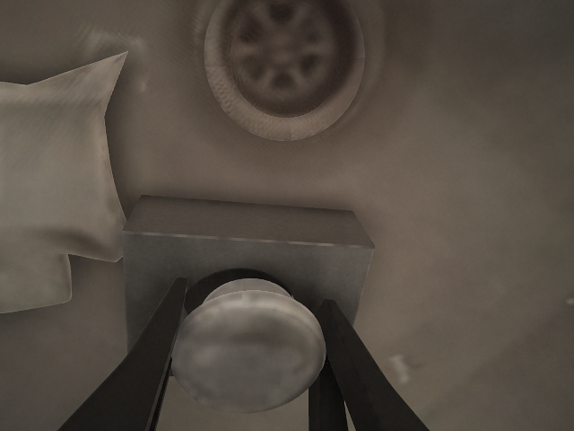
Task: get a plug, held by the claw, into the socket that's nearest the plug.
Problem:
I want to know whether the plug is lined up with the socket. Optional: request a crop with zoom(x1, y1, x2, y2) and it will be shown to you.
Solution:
zoom(110, 151, 390, 431)
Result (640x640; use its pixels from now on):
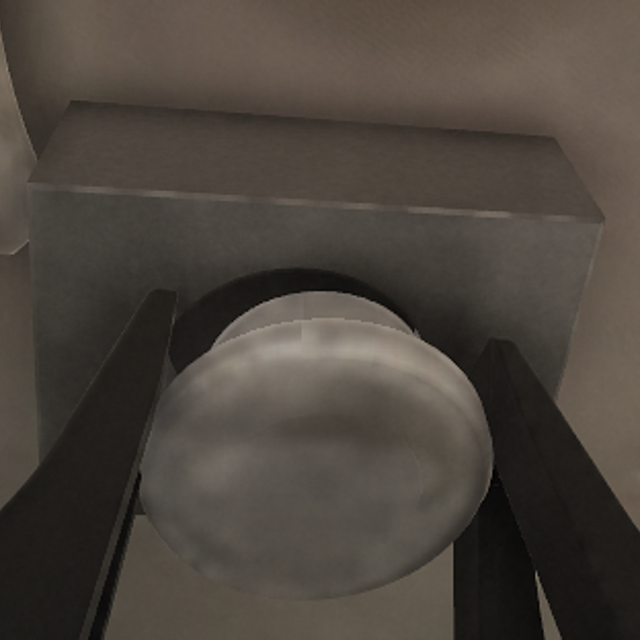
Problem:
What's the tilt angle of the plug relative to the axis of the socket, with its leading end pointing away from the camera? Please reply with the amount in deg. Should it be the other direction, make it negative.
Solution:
-1.0
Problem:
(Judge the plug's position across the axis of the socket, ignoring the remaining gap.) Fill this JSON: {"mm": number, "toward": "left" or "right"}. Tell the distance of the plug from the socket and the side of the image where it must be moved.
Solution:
{"mm": 3, "toward": "left"}
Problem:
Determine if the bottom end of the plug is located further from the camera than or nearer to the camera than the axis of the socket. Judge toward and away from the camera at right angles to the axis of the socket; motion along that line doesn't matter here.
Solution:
nearer
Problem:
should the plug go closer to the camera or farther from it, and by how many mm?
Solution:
farther from the camera, 3 mm
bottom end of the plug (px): (316, 382)
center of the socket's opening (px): (292, 380)
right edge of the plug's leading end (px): (428, 376)
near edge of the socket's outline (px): (288, 267)
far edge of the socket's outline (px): (296, 479)
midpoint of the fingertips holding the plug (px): (329, 341)
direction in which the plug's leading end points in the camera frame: [-0.11, -0.45, 0.88]
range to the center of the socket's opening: 13.0 cm
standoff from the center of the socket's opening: 0.4 cm
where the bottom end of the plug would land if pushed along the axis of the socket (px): (315, 363)
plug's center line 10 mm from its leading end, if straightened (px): (318, 436)
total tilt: 1.1°
